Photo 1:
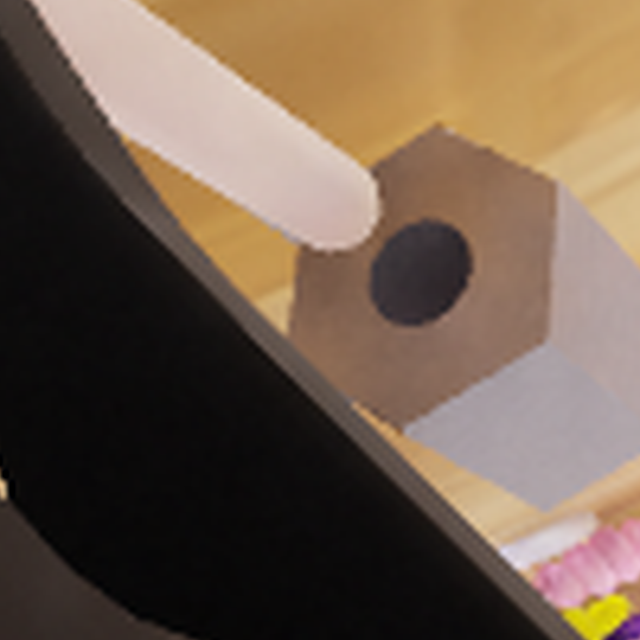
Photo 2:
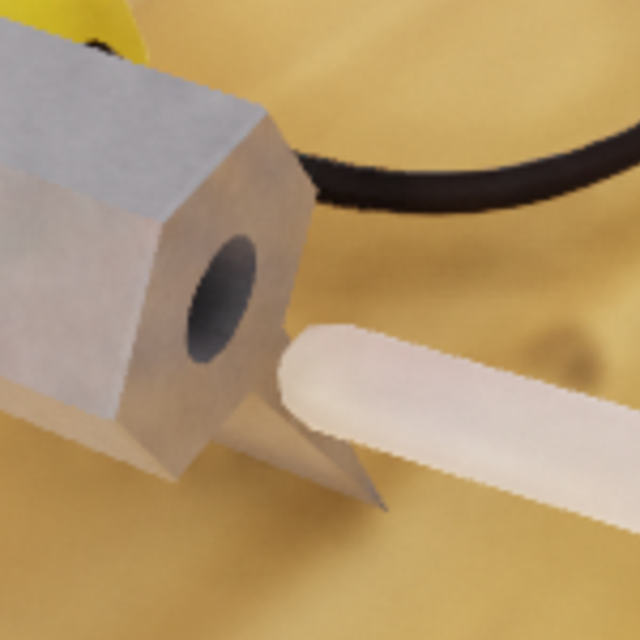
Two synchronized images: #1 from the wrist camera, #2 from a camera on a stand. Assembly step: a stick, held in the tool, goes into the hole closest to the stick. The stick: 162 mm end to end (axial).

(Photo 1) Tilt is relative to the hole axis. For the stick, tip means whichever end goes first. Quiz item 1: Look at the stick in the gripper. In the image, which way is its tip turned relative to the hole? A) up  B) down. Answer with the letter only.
A

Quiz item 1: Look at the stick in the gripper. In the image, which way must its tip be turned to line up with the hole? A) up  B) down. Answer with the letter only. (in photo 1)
B

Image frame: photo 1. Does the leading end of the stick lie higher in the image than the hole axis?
yes
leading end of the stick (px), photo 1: (350, 216)
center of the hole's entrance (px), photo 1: (419, 272)
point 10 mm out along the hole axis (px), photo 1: (373, 236)
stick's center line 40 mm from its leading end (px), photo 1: (121, 57)
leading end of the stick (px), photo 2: (288, 363)
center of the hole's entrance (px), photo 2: (221, 299)
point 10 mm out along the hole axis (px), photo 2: (348, 347)
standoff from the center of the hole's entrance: 3.9 mm
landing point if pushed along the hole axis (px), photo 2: (241, 345)
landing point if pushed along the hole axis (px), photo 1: (368, 230)

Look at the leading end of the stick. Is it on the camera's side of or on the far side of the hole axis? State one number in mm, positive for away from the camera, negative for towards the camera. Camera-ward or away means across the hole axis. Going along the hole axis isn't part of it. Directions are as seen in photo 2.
6.2

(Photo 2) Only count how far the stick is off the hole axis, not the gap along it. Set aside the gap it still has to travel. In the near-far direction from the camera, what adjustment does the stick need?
Move it nearer the camera.

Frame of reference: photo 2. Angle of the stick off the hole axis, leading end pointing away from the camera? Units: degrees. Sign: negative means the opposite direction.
3

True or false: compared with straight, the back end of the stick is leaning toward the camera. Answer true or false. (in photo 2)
true
